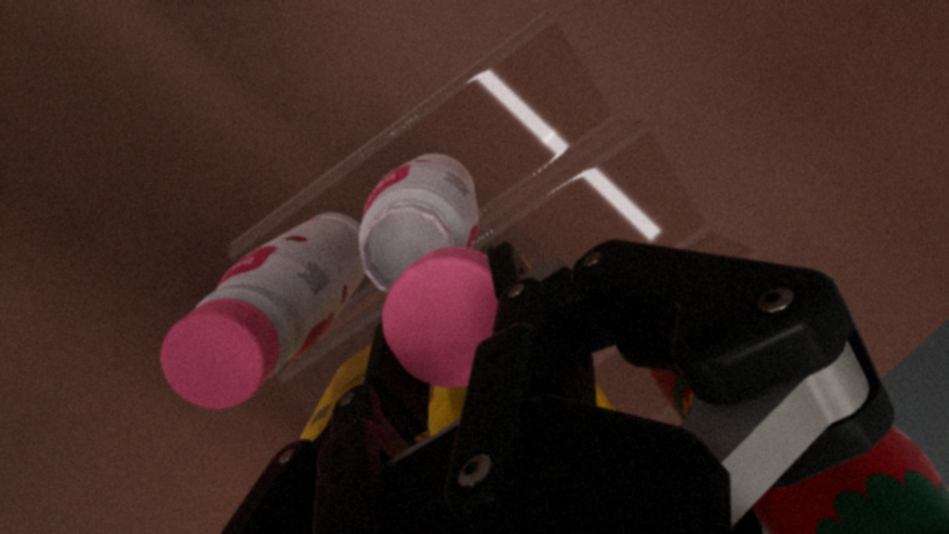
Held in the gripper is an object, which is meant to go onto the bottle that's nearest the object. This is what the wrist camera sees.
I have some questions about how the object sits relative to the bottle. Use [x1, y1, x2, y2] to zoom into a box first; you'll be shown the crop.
[280, 110, 650, 480]
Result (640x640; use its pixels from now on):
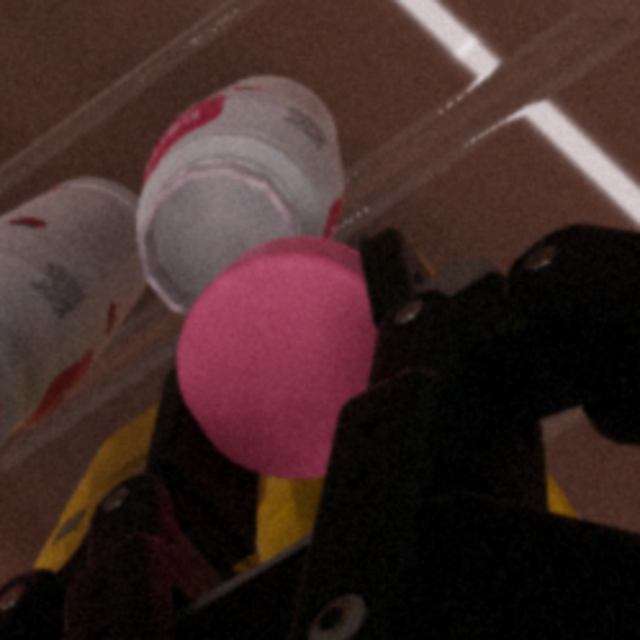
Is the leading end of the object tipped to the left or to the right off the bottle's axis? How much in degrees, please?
right, 6.3 degrees
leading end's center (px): (305, 341)
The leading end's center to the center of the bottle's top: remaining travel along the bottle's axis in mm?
Unclear from nearly end-on: about 18 to 40 mm. A look from the side would settle it.
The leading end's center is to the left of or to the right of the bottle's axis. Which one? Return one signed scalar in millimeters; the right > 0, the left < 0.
19
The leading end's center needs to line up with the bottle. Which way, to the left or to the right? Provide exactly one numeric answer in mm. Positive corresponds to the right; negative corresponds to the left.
-19
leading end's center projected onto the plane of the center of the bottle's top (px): (308, 298)
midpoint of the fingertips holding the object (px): (306, 337)
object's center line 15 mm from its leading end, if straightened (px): (304, 369)
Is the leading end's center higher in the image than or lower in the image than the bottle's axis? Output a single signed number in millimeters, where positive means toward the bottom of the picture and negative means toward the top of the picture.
11
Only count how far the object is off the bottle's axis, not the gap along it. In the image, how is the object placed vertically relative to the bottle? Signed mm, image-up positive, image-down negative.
-11 mm
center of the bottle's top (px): (218, 247)
